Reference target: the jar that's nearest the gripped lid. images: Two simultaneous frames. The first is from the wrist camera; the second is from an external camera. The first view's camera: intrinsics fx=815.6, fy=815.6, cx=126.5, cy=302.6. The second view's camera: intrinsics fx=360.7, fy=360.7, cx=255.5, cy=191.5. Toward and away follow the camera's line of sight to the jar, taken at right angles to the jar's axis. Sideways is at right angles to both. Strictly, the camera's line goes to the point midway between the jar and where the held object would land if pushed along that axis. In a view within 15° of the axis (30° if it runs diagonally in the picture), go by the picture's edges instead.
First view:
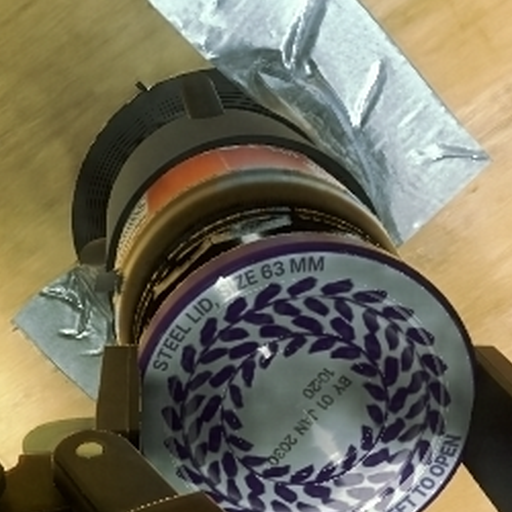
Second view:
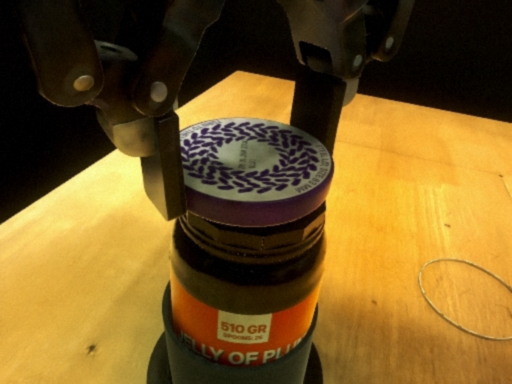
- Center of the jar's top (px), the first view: [282, 367]
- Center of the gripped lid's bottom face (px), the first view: [295, 392]
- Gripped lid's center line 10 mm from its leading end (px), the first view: [306, 414]
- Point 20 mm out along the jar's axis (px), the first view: [300, 411]
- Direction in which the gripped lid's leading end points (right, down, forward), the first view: [-0.01, -0.32, 0.95]
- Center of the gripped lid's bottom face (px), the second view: [247, 173]
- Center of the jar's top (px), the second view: [254, 187]
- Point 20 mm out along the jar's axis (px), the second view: [258, 143]
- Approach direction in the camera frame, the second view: [-0.08, 0.82, 0.56]
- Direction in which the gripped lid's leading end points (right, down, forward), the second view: [-0.07, 0.81, 0.58]
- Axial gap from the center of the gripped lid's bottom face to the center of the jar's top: 5 mm
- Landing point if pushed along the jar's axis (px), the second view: [246, 184]
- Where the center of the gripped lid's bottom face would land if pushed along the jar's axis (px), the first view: [290, 380]
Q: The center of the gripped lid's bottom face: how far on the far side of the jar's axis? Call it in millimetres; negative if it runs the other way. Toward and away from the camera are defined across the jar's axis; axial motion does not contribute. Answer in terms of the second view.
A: 1
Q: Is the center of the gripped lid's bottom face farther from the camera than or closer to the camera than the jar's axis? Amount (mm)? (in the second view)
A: Farther, 1 mm
